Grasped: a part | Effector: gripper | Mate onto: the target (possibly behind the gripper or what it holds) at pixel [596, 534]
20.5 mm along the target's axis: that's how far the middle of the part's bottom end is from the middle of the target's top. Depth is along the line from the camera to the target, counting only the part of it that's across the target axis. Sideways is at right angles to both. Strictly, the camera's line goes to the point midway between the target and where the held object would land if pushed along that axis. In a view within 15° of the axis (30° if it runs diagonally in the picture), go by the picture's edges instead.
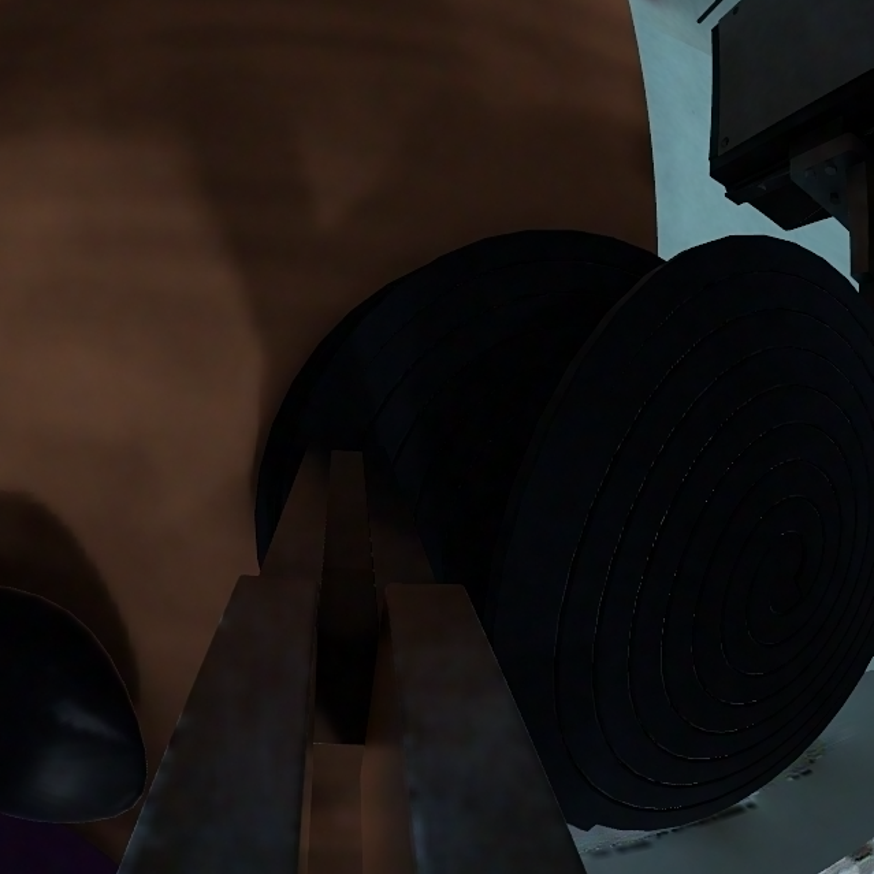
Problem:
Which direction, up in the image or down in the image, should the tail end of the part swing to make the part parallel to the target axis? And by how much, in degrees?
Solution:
Up, 1°

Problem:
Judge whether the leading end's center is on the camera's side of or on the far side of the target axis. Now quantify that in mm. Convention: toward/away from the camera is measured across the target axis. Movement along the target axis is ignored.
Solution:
Far side, 30.3 mm

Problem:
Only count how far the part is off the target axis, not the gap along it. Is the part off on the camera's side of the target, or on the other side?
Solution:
the other side

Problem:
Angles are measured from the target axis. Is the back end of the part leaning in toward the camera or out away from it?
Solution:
away

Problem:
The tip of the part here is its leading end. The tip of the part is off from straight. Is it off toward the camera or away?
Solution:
toward
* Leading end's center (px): x=774, y=568
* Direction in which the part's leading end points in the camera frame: [-0.04, -0.06, 1.00]
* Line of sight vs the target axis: 32°
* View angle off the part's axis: 53°
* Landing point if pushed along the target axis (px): x=710, y=545
